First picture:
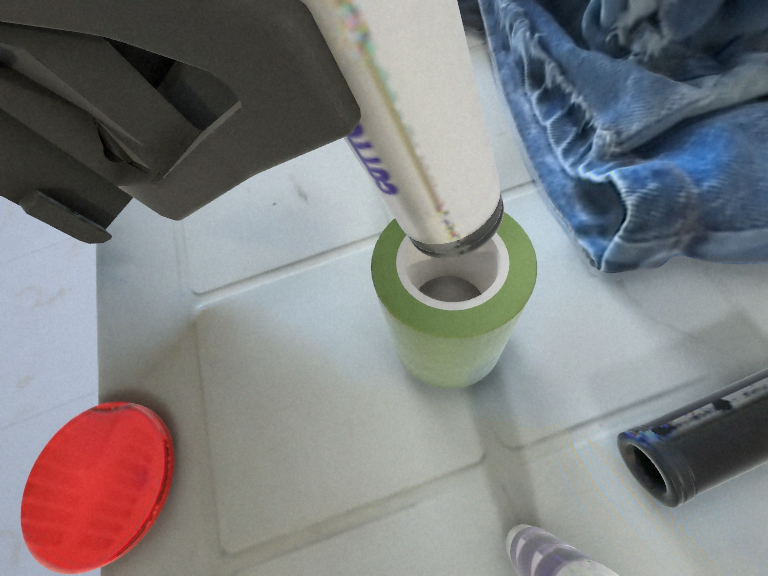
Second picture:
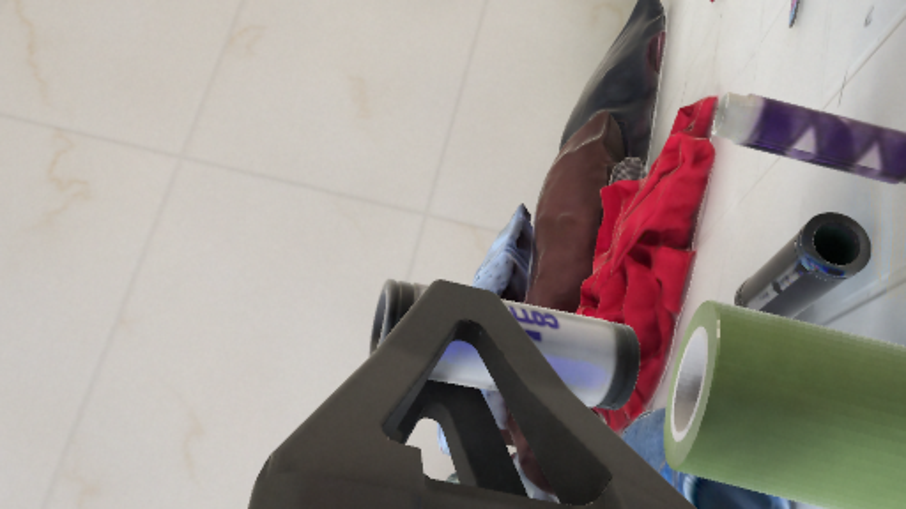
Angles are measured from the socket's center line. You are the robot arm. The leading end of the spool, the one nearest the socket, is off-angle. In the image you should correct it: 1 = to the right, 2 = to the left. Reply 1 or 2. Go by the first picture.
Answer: 2
